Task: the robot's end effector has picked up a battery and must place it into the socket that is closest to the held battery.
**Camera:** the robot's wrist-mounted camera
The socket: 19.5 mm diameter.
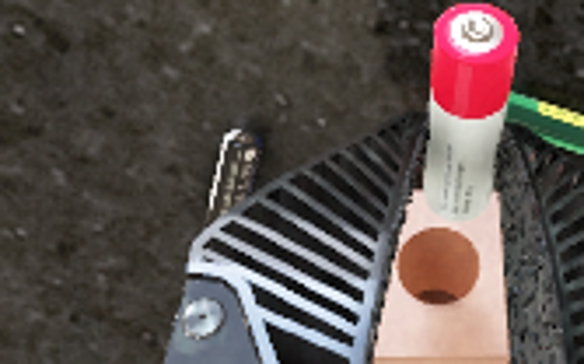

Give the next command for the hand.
Tilt the battery's rear end 2° away from the viewer, pivoting on its leading end. Move the battery 2.8 mm to the left. Then push it straight in.
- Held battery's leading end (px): x=457, y=192
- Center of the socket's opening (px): x=438, y=264
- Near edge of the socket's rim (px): x=435, y=305
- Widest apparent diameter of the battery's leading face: 68 px
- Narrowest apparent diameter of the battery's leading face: 59 px
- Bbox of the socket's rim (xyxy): [396, 227, 480, 305]
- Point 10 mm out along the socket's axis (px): x=440, y=241
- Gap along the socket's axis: 30.3 mm
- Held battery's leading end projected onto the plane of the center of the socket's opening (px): x=450, y=268
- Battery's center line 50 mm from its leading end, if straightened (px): x=473, y=18
